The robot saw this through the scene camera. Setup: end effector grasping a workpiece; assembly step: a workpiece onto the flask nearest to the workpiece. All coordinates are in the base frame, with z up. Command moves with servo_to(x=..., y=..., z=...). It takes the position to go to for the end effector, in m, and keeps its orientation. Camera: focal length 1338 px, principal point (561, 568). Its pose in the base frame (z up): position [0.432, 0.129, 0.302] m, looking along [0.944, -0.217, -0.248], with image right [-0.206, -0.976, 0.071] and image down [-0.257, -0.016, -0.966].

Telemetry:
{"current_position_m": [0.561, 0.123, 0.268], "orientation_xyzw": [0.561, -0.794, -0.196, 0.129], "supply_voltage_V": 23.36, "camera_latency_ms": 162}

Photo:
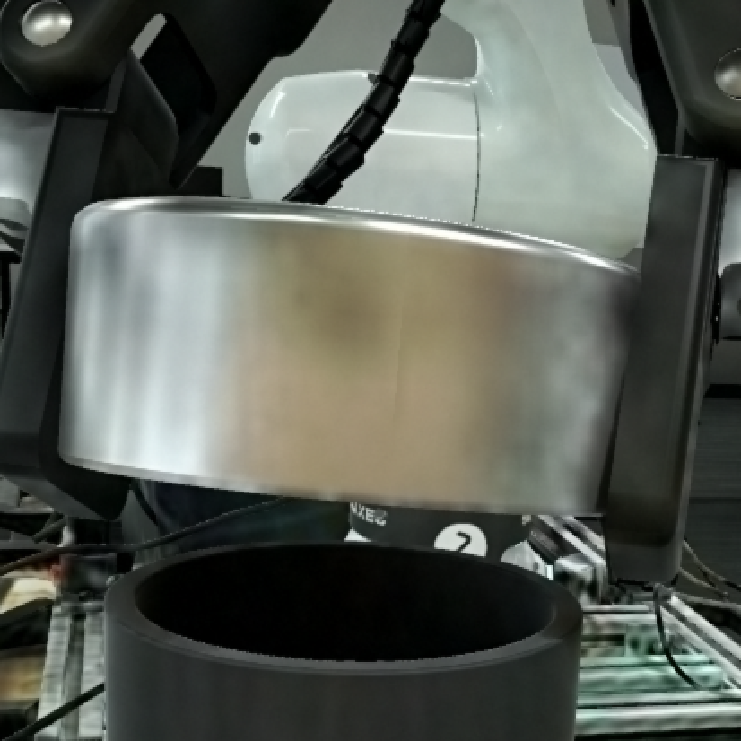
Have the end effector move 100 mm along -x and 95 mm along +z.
servo_to(x=0.461, y=0.123, z=0.363)
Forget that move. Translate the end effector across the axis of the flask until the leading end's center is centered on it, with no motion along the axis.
servo_to(x=0.561, y=0.123, z=0.268)
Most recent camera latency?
162 ms
